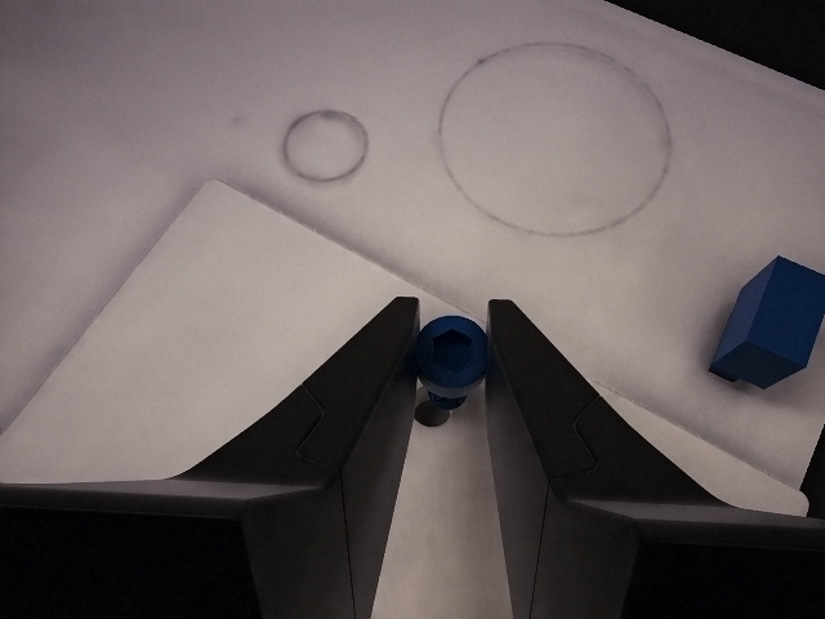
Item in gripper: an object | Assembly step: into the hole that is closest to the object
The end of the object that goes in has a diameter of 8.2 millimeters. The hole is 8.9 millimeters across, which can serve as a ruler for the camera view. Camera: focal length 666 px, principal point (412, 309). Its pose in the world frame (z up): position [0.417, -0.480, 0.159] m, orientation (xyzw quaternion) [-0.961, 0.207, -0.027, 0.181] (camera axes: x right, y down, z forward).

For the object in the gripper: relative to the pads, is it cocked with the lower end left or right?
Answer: left
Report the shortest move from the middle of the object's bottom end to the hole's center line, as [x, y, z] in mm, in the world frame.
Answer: [-3.7, -0.4, 0.0]
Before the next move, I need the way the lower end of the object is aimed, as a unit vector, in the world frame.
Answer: [0.00, 0.01, -1.00]
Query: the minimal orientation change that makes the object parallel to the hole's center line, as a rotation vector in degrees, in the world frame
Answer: [0, 0, 0]
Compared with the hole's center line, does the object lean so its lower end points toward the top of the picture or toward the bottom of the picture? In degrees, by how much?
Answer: 0 deg
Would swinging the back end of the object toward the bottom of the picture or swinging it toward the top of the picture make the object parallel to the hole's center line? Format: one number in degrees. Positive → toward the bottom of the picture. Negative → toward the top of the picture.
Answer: 0
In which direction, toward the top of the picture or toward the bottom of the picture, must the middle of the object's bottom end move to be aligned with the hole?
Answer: down
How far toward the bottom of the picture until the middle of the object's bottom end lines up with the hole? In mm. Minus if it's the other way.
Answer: 1.9
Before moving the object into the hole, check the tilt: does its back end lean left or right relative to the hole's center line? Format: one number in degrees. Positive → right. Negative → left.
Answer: 0
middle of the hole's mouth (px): (431, 405)
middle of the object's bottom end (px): (447, 390)
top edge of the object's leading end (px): (447, 370)
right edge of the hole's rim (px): (453, 405)
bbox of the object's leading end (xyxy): [427, 370, 467, 410]
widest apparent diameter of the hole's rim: 43 px
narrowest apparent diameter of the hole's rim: 41 px
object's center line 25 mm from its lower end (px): (451, 355)
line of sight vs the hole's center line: 13 deg
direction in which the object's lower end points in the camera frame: [0.02, 0.35, 0.93]
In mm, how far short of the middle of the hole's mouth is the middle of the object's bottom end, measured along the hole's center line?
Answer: Unclear when looking along the axis: probably 0 to 14 mm. A side view would settle it.
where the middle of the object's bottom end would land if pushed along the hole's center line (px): (446, 396)
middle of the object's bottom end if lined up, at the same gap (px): (431, 399)
